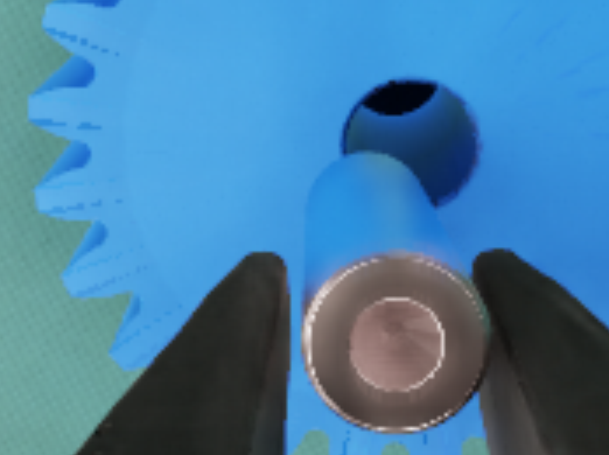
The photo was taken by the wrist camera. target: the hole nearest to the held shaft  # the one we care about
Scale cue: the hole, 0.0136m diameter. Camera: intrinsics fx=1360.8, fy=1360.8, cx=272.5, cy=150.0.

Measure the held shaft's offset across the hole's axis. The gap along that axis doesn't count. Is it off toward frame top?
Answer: No
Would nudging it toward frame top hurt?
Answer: No
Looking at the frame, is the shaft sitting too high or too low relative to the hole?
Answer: Too low
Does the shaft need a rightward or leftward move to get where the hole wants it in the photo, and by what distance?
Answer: Rightward, 4.8 mm
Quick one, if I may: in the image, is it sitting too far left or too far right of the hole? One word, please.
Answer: left
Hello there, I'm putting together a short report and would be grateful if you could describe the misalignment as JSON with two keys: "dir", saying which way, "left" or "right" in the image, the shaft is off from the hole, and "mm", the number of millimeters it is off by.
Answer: {"dir": "left", "mm": 4.8}
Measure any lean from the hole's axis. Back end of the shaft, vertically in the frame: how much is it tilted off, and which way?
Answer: 7°, up
